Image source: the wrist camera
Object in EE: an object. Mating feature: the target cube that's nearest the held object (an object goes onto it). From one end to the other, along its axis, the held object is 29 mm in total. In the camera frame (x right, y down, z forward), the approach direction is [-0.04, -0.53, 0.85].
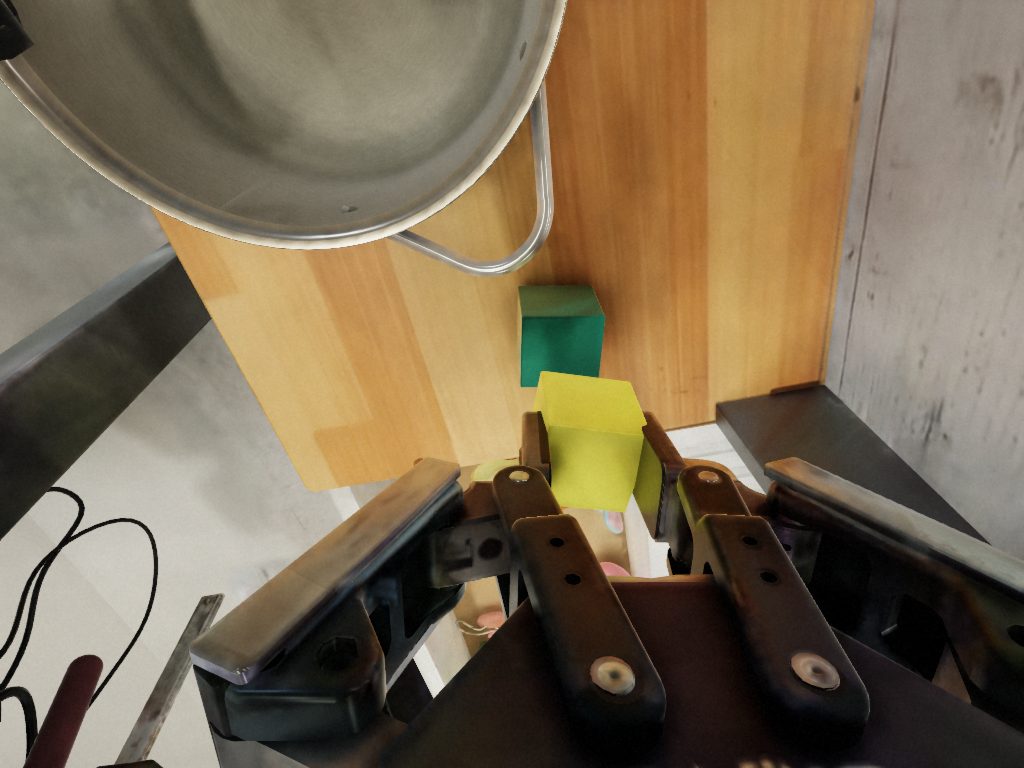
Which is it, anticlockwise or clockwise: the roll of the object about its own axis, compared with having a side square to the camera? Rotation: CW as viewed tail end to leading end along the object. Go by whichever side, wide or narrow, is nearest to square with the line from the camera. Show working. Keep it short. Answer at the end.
Across its leading end, its midline runs from (532, 407) to (618, 417)
Square to the camera, that would run from (532, 422) to (619, 403)
So it's rolled about 23° clockwise
=> Clockwise

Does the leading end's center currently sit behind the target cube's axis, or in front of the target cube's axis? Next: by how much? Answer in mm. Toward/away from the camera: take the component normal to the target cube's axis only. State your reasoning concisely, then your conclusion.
Leading end at (576, 412), target cube at (561, 353)
Gap along the axis ≈ 26.7 mm
Pushed straight on, it lands at (565, 370)
Its miss has a component of 17.8 px away from the viewer
Scale that way ≈ 2.35 px/mm
Offset = 17.8 / 2.35 = 7.6 mm
=> Behind, 7.6 mm

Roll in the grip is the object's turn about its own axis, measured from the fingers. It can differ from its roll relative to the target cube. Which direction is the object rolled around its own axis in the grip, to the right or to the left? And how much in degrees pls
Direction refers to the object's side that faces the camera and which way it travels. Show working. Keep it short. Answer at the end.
Across its leading end, its midline runs from (532, 407) to (618, 417)
Square in the fingers, that would run from (531, 412) to (620, 412)
So it's rolled about 8° to the right
=> Right, 8°

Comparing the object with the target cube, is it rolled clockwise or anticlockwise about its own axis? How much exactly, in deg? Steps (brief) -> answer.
Across its leading end, its midline runs from (532, 407) to (618, 417)
Matched to the target cube, that would run from (531, 413) to (620, 412)
So it's rolled about 9° clockwise
=> Clockwise, 9°
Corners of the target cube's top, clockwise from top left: (521, 316), (606, 315), (598, 387), (520, 388)
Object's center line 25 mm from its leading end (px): (587, 462)
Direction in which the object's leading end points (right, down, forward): [-0.03, -0.53, 0.85]
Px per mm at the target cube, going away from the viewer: 2.4
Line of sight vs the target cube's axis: 30°
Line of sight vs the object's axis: 36°
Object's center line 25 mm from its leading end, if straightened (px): (588, 462)
